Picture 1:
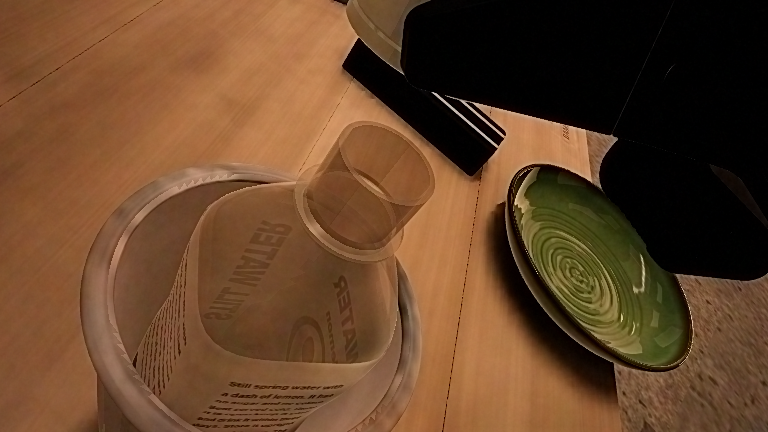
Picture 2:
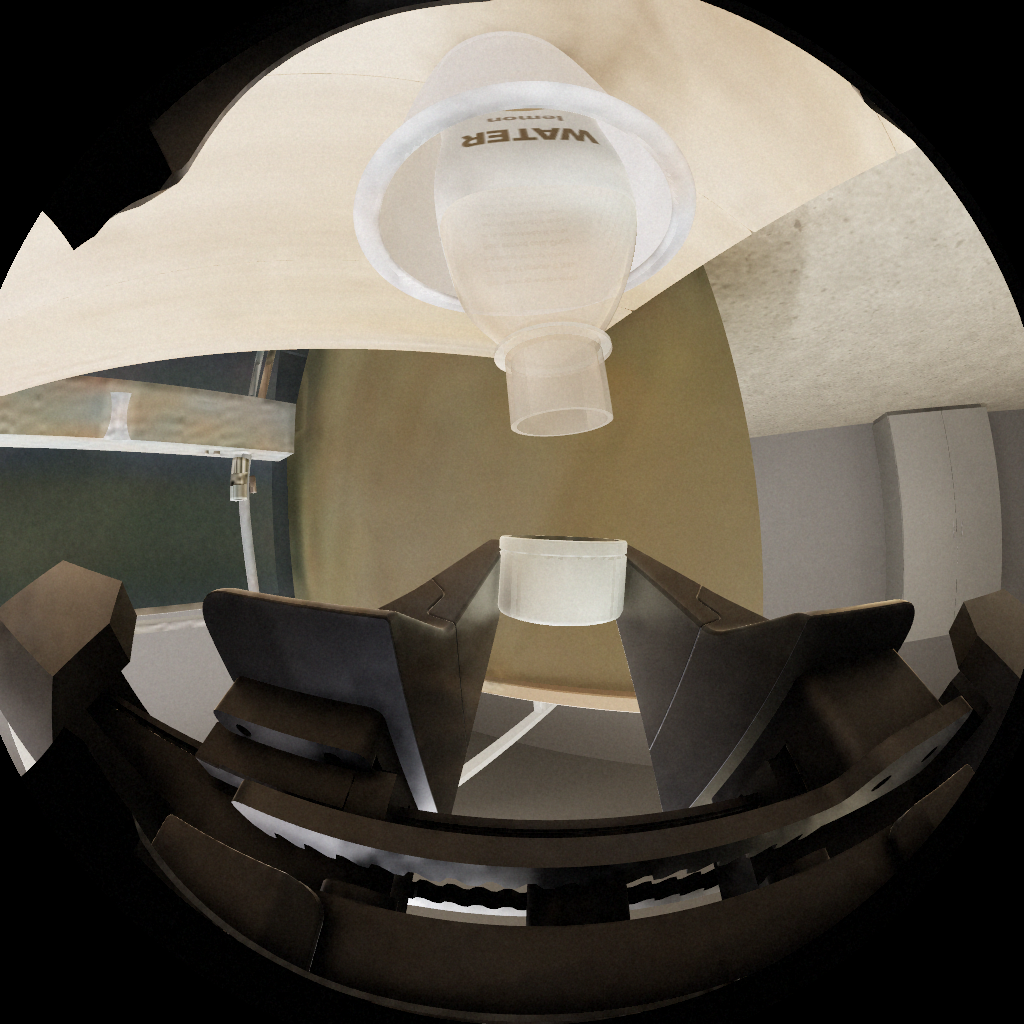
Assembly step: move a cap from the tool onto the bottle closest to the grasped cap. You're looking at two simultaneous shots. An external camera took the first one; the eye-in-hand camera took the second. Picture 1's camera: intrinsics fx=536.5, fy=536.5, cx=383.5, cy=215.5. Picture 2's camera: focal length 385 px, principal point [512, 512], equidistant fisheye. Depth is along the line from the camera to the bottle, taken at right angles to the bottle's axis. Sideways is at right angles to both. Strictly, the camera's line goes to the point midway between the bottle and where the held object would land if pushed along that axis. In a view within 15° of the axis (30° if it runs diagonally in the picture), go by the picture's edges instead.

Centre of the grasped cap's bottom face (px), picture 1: [424, 49]
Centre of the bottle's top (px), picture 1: [389, 161]
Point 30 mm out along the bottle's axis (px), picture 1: [469, 58]
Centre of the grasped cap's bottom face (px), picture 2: [563, 538]
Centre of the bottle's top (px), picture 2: [562, 423]
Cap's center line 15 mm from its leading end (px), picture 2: [560, 596]
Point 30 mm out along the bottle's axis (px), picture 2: [574, 549]
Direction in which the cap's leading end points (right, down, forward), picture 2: [0.04, -1.00, 0.03]
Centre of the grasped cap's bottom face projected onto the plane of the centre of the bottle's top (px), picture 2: [553, 432]
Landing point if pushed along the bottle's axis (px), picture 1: [356, 147]
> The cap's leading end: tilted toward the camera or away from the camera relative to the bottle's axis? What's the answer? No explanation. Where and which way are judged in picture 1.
Toward
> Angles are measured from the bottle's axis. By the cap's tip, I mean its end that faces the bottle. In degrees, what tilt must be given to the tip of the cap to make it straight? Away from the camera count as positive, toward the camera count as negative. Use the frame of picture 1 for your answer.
+5°
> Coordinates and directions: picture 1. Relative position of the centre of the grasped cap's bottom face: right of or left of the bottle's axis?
Left
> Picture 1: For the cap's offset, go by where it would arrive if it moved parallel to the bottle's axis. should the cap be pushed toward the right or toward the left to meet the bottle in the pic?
toward the right
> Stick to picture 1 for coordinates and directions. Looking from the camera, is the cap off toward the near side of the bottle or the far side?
Near side
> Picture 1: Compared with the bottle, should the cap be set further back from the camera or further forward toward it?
Further back
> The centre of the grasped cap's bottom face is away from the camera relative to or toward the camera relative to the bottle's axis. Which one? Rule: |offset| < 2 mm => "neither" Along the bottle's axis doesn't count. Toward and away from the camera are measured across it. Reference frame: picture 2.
Away
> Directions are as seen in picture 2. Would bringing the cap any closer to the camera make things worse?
No
